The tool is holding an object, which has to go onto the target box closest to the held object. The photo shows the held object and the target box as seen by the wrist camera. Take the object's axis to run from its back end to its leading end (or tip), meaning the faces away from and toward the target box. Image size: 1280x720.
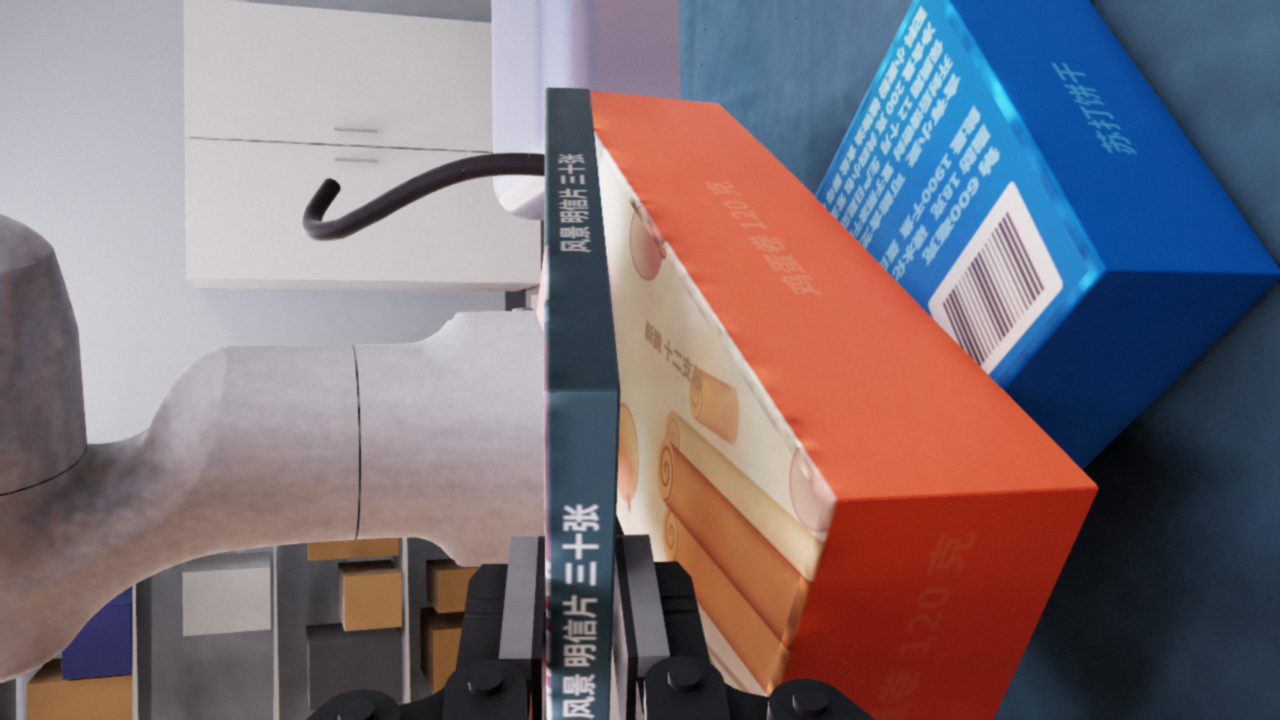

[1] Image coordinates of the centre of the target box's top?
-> (630, 373)
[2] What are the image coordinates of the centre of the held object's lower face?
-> (597, 391)
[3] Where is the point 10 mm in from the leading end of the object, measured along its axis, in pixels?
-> (554, 391)
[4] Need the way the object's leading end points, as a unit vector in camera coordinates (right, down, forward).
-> [1.00, -0.01, 0.08]
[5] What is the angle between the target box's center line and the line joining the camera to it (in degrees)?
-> 72
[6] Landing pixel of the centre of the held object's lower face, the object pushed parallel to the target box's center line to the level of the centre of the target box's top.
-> (688, 389)
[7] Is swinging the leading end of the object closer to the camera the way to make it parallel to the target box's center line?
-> no
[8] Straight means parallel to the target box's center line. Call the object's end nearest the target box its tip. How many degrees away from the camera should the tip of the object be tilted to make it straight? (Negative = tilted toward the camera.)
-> 14°
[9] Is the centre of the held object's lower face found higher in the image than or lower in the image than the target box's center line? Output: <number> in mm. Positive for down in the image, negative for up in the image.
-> 4.4
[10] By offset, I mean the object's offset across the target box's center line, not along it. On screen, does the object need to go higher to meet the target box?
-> Yes
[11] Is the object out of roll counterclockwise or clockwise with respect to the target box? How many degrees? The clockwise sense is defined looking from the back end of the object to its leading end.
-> 0 deg
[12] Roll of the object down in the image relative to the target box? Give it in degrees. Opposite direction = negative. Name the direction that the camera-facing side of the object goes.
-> 0
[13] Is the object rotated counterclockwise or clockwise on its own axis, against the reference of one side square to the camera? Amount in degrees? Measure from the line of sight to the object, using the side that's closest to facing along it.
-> 33 deg clockwise
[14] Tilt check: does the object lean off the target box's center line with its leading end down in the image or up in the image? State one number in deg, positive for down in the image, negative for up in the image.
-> 0
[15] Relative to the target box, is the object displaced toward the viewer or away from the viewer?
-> Toward the viewer
